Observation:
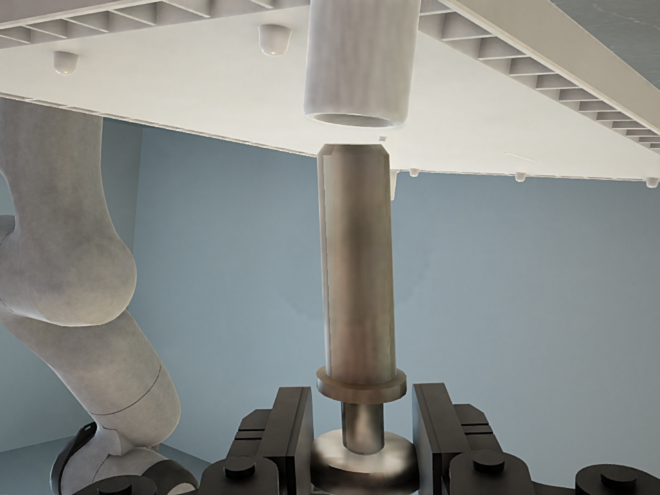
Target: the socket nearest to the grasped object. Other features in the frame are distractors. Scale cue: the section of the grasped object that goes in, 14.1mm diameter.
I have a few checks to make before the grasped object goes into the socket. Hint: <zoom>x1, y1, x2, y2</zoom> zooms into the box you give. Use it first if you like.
<zoom>140, 80, 550, 490</zoom>
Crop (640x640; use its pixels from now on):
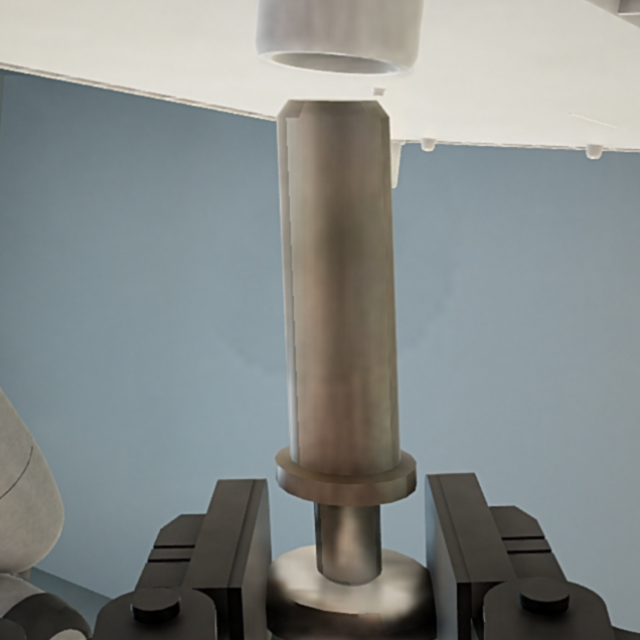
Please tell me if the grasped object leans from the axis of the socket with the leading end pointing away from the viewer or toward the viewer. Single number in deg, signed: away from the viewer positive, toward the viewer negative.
-12
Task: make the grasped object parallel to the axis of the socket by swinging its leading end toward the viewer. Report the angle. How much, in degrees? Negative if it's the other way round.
-12
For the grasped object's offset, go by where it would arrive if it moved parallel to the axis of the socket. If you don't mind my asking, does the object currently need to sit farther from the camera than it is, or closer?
farther
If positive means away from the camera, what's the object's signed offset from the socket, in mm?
-1.8 mm
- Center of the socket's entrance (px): (334, 63)
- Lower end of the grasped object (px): (332, 96)
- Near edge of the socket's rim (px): (335, 55)
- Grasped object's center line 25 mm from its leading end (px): (332, 294)
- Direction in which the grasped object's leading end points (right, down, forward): [-0.01, -0.97, -0.24]
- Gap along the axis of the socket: 4.2 mm
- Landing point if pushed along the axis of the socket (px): (335, 62)
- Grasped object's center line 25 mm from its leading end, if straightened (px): (313, 301)
